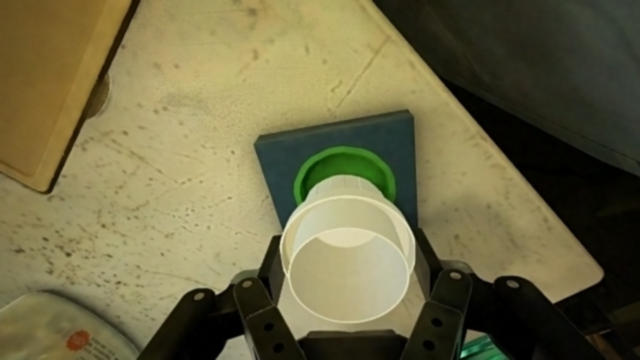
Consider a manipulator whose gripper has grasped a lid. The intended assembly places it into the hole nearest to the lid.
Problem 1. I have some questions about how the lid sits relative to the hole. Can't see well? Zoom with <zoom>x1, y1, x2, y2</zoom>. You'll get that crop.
<zoom>200, 80, 460, 340</zoom>
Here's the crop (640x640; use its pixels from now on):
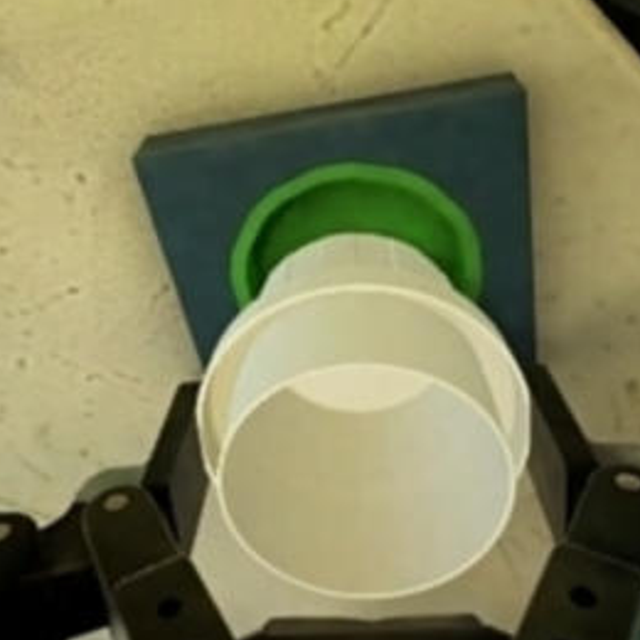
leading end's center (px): [355, 326]
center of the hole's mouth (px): [355, 279]
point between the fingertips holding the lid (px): [358, 388]
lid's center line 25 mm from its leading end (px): [358, 376]
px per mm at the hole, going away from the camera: 3.0
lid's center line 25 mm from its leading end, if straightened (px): [358, 386]
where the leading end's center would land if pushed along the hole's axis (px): [355, 316]

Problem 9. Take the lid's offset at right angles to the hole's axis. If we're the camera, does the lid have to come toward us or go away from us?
toward us

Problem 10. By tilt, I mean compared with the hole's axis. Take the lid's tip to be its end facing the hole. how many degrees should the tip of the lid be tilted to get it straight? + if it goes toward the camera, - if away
+7°

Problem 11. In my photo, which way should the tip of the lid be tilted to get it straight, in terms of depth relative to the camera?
Toward the camera
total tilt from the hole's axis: 7 deg
